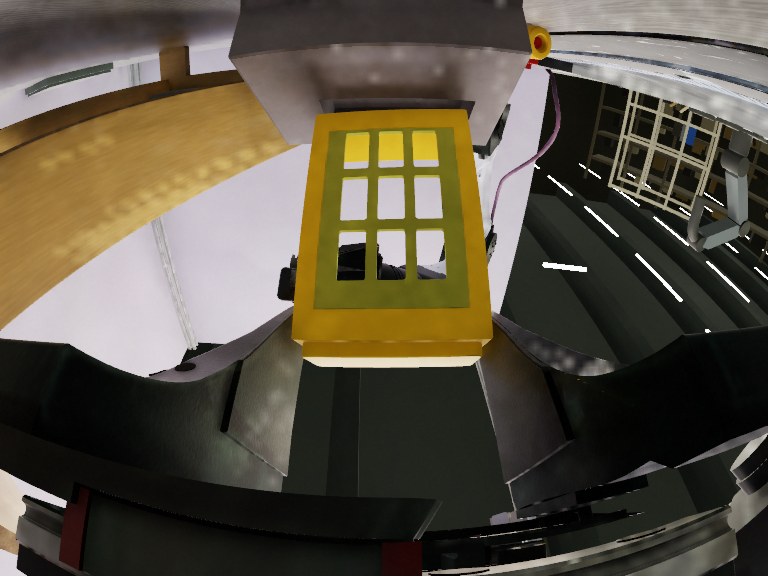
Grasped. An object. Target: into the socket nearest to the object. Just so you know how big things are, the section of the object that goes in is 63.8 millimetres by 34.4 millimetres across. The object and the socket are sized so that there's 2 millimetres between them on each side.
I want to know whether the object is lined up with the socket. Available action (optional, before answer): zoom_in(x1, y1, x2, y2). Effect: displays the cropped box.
zoom_in(110, 50, 550, 490)
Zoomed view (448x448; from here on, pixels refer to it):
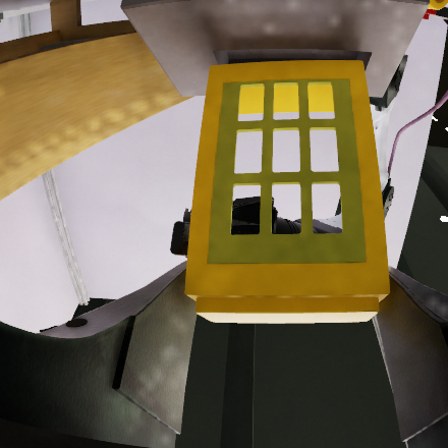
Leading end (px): (287, 87)
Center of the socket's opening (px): (292, 70)
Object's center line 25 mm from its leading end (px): (287, 132)
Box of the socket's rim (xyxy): [211, 51, 372, 90]
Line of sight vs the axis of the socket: 61°
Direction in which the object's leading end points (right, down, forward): [0.01, -0.95, 0.31]
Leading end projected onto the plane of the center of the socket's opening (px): (287, 66)
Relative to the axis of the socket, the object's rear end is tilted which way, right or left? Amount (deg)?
1° right
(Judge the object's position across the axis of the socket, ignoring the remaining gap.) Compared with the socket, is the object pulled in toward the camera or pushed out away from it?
Pulled in
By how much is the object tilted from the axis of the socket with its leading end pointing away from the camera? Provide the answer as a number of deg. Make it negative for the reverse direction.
+15
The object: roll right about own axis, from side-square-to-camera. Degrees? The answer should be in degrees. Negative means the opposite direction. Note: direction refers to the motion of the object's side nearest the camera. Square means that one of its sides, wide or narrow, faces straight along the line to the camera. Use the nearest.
-3
